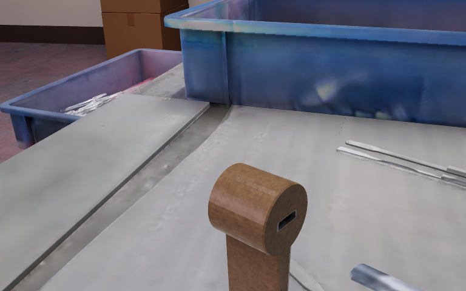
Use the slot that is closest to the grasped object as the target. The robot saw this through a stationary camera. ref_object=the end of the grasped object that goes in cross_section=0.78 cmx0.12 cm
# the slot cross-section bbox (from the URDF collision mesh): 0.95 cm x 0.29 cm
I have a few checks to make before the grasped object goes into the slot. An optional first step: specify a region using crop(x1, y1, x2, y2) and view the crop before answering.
crop(220, 81, 430, 291)
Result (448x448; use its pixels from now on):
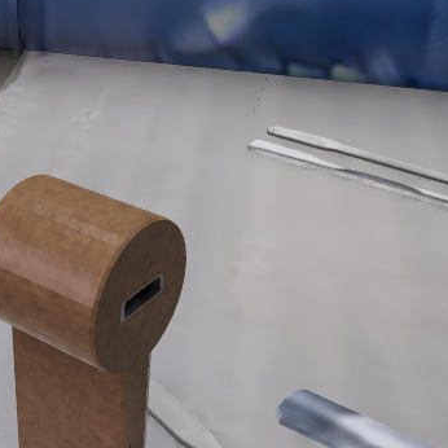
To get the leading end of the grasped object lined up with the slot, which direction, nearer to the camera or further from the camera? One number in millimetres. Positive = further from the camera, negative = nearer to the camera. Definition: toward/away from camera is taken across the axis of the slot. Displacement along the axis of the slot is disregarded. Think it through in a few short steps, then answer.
Leading end at (283, 401), slot at (142, 297)
Gap along the axis ≈ 25.5 mm
Pushed straight in, it lands at (127, 329)
Its miss has a component of 1.7 px nearer to the camera
Scale that way ≈ 3.09 px/mm
Offset = 1.7 / 3.09 = 0.6 mm
=> 0.6
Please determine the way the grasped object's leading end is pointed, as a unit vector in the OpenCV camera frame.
[-0.76, -0.26, 0.59]
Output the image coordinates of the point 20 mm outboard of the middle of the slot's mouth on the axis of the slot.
(263, 348)
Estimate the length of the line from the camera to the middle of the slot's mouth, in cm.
15.1 cm
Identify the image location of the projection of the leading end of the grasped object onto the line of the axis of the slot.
(299, 364)
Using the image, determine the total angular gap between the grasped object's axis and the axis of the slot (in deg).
0 degrees
